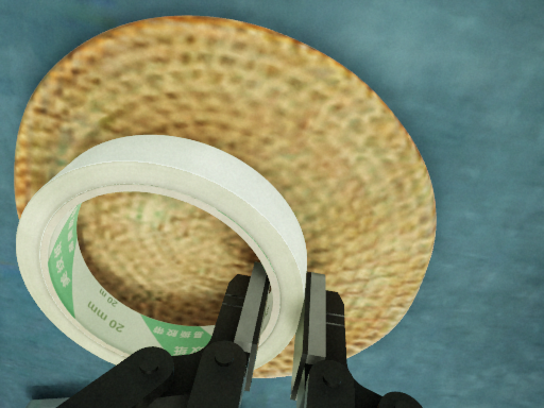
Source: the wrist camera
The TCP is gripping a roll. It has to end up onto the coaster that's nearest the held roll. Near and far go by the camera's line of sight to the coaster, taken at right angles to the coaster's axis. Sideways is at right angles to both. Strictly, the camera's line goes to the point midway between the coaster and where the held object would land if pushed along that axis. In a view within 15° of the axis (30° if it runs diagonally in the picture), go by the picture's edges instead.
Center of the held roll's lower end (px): (176, 254)
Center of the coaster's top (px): (212, 245)
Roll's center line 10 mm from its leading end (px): (167, 271)
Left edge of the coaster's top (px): (7, 154)
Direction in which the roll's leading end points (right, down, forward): [0.12, -0.52, 0.84]
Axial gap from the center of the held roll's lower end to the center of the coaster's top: 4.3 mm
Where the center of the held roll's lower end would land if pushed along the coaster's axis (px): (179, 247)
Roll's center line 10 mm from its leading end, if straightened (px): (167, 271)
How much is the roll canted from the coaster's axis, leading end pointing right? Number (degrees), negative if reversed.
-0.9
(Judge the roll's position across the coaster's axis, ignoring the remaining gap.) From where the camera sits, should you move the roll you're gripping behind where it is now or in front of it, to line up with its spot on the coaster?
In front
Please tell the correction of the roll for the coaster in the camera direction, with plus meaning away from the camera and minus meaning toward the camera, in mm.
-7.5 mm
